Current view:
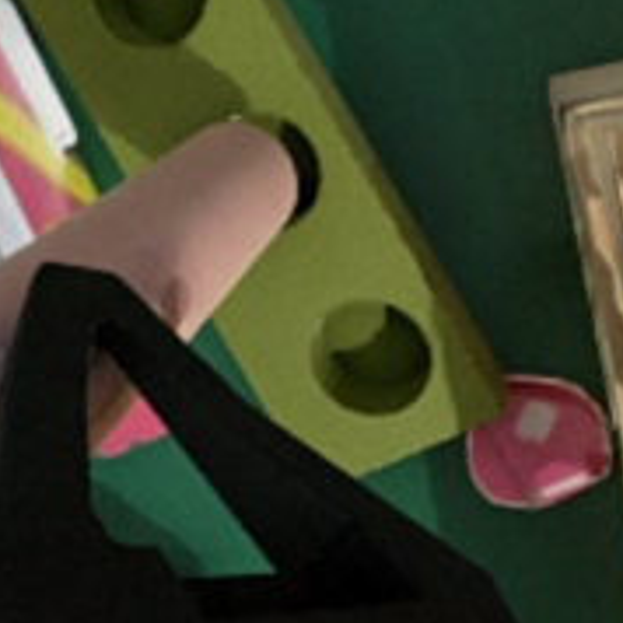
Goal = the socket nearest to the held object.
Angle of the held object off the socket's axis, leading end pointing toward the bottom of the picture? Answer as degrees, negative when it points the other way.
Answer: -4
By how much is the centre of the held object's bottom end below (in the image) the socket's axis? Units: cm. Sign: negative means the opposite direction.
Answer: -0.2
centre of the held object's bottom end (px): (238, 181)
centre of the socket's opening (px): (259, 173)
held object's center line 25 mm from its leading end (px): (206, 209)
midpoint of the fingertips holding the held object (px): (32, 342)
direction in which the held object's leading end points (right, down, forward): [0.29, -0.26, 0.92]
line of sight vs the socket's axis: 20°
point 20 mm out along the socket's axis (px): (240, 188)
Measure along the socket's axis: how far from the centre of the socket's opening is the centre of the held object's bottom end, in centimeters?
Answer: Hard to tell at this size: about 0 to 2.2 cm. A closer look would help.
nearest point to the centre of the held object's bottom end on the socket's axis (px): (242, 186)
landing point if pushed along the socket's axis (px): (255, 168)
